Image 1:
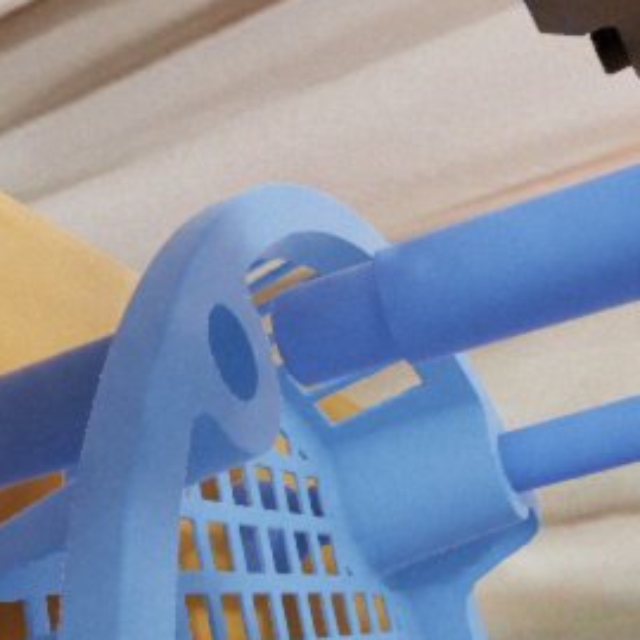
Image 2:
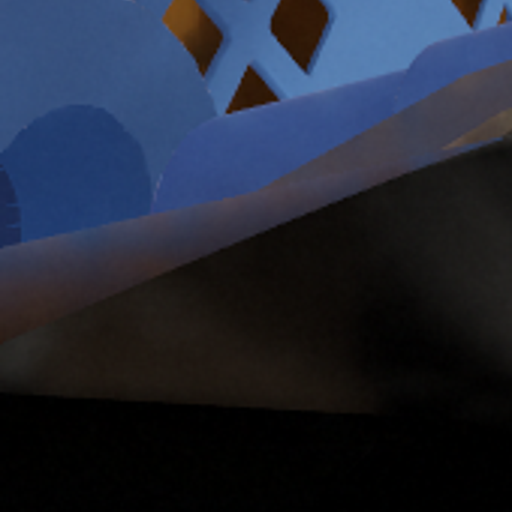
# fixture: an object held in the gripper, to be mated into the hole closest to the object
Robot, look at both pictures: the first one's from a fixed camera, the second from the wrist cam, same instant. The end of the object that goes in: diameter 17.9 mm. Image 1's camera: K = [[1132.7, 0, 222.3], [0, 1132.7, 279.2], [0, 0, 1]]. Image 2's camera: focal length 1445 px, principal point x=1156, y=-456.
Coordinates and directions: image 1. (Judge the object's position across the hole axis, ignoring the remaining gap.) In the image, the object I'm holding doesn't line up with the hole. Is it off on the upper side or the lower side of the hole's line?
lower
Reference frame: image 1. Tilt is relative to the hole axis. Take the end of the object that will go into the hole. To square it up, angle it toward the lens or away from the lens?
Away from the lens
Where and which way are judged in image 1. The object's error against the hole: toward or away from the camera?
Toward
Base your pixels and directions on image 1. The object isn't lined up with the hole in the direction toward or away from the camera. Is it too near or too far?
Too near
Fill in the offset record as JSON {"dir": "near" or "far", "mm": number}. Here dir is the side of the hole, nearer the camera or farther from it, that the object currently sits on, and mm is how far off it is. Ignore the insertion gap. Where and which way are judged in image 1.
{"dir": "near", "mm": 2.9}
